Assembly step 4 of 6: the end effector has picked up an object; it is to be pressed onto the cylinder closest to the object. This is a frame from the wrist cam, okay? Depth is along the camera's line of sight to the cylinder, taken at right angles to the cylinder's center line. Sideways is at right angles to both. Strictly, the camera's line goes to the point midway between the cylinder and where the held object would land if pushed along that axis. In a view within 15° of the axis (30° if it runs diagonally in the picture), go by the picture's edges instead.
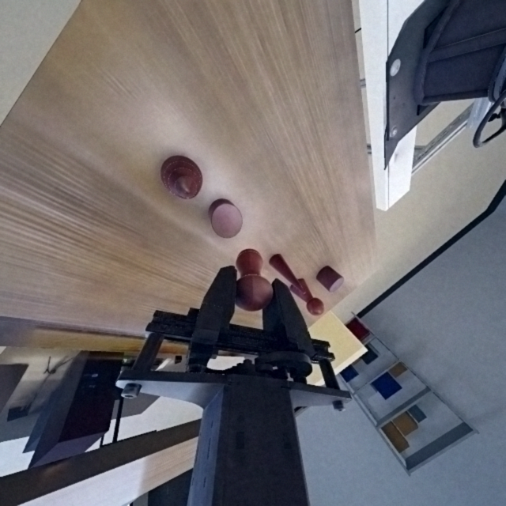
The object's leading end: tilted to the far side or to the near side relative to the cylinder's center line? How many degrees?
16° to the far side
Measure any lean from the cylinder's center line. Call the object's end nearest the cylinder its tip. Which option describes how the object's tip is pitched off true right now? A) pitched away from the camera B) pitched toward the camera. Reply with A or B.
A
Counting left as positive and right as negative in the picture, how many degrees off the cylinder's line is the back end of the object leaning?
14°
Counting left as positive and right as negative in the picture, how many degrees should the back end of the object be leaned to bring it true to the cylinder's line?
-14°
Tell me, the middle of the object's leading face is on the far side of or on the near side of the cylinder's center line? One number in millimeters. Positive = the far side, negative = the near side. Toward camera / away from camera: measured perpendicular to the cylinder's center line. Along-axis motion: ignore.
20.1
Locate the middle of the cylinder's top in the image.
[227, 222]
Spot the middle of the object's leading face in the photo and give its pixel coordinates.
[249, 259]
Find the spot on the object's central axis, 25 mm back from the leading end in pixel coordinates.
[250, 274]
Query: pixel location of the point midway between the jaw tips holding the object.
[250, 282]
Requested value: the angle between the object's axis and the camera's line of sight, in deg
31
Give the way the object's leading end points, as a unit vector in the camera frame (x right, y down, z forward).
[-0.07, -0.48, 0.88]
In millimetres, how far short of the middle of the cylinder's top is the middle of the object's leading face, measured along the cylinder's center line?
45.2 mm
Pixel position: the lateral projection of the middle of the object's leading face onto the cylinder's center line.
[242, 243]
